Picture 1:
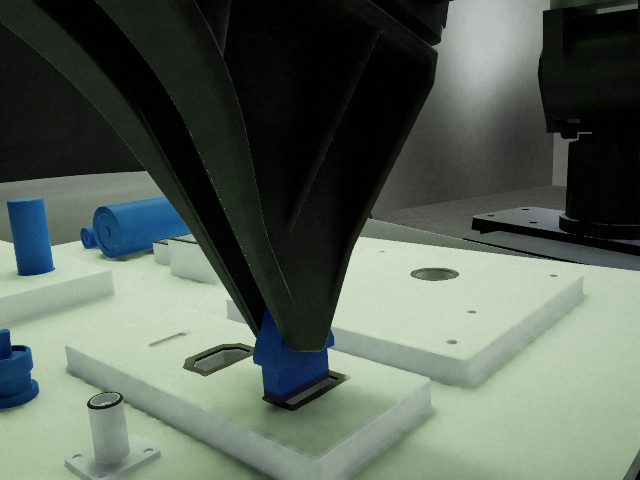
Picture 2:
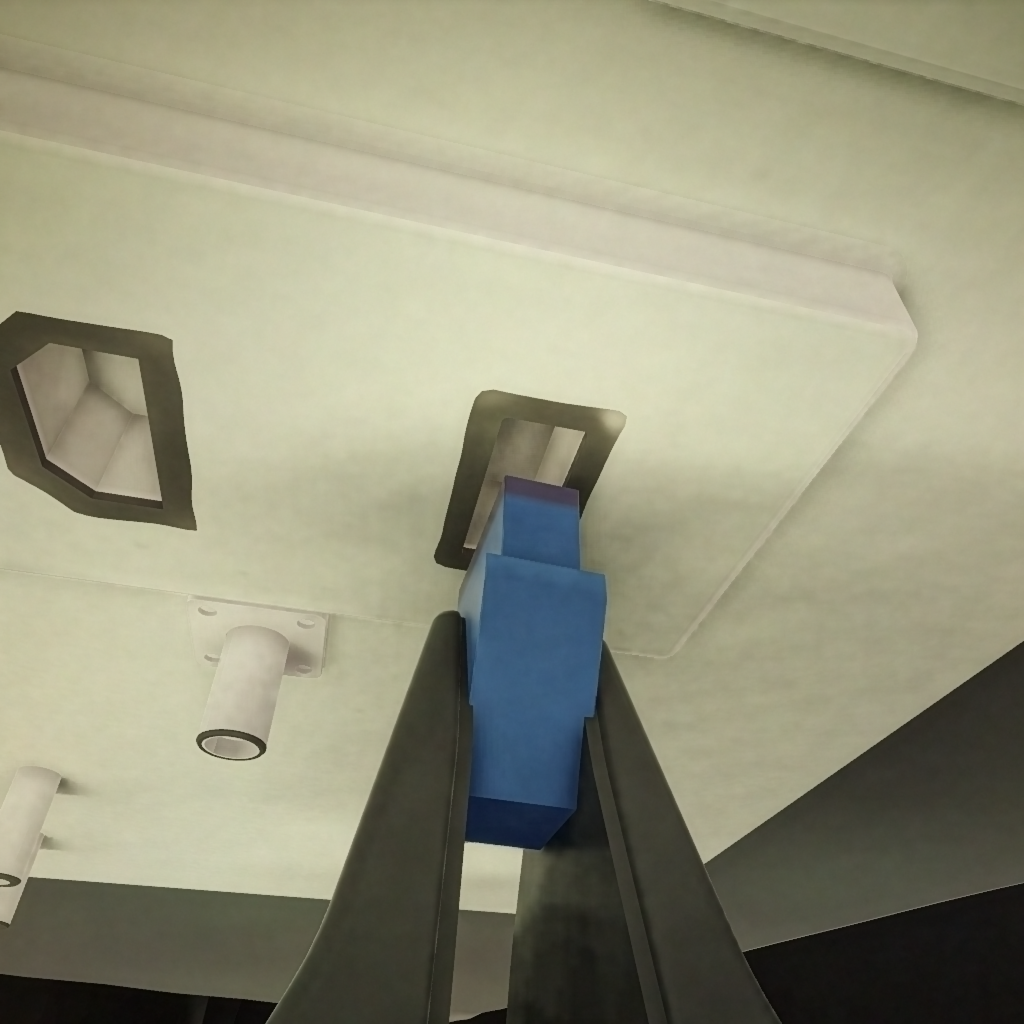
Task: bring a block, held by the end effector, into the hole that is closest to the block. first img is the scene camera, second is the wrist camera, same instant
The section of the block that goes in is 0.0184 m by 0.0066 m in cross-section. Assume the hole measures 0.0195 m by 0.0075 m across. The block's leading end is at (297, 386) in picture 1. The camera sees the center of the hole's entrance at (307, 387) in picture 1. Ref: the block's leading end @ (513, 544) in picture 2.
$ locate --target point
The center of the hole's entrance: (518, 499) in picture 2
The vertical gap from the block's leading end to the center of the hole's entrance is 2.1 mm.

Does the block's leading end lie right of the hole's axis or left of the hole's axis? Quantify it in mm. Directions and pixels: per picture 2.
left, 0.4 mm
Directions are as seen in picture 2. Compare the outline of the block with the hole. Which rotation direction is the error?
Clockwise
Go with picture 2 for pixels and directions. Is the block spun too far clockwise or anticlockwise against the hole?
clockwise
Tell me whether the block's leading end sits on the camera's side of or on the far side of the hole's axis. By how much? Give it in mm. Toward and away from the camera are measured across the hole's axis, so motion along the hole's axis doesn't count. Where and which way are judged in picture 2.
far side, 4.1 mm
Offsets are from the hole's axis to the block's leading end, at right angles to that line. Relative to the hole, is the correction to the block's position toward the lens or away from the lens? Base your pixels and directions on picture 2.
Toward the lens
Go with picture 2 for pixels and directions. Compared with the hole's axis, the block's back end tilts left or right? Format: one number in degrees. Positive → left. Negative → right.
+1
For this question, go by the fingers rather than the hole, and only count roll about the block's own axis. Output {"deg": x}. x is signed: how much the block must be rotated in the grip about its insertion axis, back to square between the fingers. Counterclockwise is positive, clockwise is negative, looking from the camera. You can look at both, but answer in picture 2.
{"deg": 2}
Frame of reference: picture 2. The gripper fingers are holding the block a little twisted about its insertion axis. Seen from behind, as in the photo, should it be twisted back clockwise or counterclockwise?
Counterclockwise
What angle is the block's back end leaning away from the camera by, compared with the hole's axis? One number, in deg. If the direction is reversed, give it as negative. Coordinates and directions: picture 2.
0
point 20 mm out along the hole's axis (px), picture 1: (303, 318)
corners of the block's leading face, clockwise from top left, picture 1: (264, 396), (312, 371), (329, 377), (281, 403)
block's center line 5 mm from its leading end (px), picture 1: (296, 369)
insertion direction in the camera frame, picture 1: [0.05, 0.98, 0.21]
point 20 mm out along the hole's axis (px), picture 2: (516, 699)
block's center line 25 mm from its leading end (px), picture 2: (503, 814)
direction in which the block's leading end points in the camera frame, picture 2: [0.03, -0.77, 0.64]
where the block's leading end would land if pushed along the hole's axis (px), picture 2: (514, 527)
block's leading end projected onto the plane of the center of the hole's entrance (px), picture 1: (298, 393)
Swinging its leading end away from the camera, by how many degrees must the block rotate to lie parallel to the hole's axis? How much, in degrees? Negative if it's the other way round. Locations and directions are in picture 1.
0
